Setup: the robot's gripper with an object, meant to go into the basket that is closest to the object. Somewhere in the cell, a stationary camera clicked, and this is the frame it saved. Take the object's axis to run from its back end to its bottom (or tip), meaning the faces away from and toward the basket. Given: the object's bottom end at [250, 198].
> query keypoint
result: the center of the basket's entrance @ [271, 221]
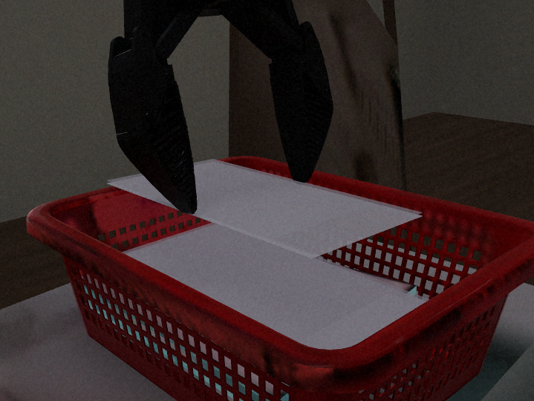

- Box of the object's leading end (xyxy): [106, 161, 422, 259]
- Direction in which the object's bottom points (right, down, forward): [0.00, 0.96, 0.28]
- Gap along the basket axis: 4.4 mm
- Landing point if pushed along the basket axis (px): [250, 205]
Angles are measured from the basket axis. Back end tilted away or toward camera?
away
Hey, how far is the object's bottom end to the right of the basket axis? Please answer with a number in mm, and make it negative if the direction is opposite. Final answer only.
-11.7
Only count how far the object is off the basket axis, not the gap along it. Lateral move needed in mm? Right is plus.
11.7 mm
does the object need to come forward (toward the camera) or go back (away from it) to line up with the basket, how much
forward, 27.0 mm
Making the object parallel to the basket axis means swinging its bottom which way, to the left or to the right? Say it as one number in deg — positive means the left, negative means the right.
0
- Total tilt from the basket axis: 2°
